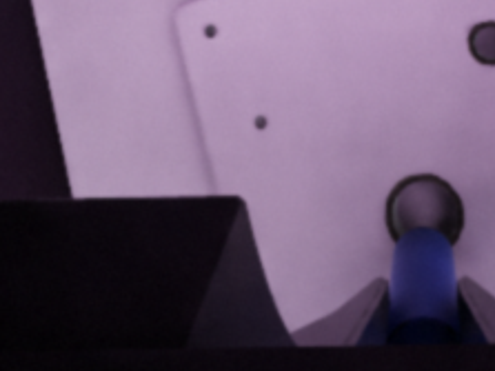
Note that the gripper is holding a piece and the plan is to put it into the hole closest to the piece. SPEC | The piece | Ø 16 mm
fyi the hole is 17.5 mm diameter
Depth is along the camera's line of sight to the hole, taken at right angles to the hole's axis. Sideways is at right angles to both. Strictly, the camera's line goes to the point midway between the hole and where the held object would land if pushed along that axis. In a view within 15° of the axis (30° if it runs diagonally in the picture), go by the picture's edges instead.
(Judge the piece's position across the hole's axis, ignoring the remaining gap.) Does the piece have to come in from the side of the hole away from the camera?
Yes
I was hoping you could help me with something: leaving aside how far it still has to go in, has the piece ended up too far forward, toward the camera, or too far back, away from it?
back
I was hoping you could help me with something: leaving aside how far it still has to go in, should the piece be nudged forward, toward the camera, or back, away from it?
forward
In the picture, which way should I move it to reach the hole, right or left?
left
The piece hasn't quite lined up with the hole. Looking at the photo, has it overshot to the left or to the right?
It has overshot to the right.
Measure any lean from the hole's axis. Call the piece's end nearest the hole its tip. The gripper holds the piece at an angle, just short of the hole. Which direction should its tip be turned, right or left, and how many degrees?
Right, 8 degrees
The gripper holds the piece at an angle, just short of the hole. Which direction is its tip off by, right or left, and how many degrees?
Left, 8 degrees
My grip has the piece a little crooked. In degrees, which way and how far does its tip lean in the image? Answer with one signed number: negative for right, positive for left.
8°
